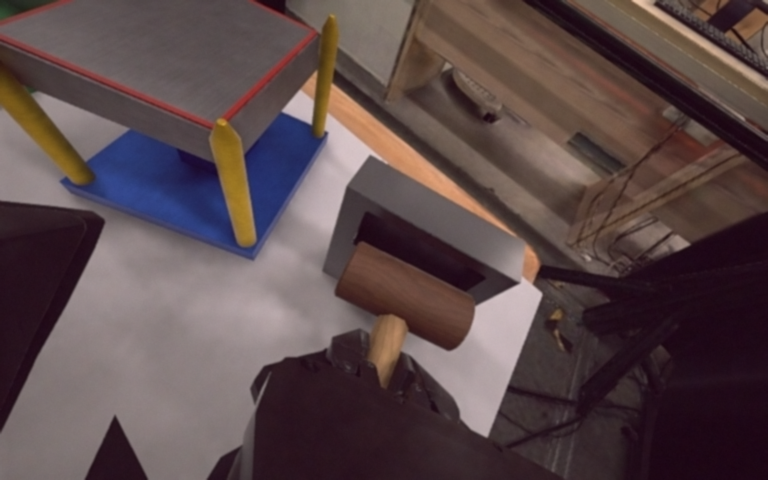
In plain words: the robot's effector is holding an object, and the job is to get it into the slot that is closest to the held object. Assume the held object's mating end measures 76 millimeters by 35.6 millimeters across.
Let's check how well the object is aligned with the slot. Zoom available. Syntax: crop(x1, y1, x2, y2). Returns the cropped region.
crop(280, 150, 570, 440)
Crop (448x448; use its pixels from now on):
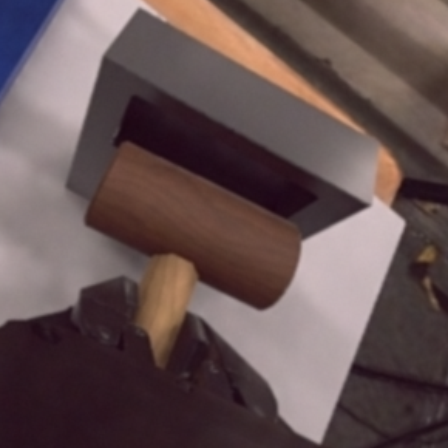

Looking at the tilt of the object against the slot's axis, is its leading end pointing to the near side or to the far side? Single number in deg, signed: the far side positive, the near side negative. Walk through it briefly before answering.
Leading end at (206, 185)
50 mm back along its center line: (158, 305)
If it were straight, that would be at (159, 300)
The difference has a component of 6.3 px to the far side
At about 0.83 px/mm, that's 6.3 / 0.83 = 7.6 mm
Its tail end leans asin(7.6 / 50) = 9° that way, so its leading end points to the near side
So: -9

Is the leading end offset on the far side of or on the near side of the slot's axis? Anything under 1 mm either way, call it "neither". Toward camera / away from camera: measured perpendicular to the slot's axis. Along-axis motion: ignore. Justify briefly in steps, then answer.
Leading end at (206, 185), slot at (206, 168)
Gap along the axis ≈ 4.7 mm
Pushed straight in, it lands at (210, 176)
Its miss has a component of 5.5 px to the far side
Scale that way ≈ 1.35 px/mm
Offset = 5.5 / 1.35 = 4.1 mm
So: far side
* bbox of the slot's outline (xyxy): [110, 92, 321, 231]
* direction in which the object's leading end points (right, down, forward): [0.39, -0.81, 0.44]
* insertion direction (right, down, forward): [0.38, -0.72, 0.57]
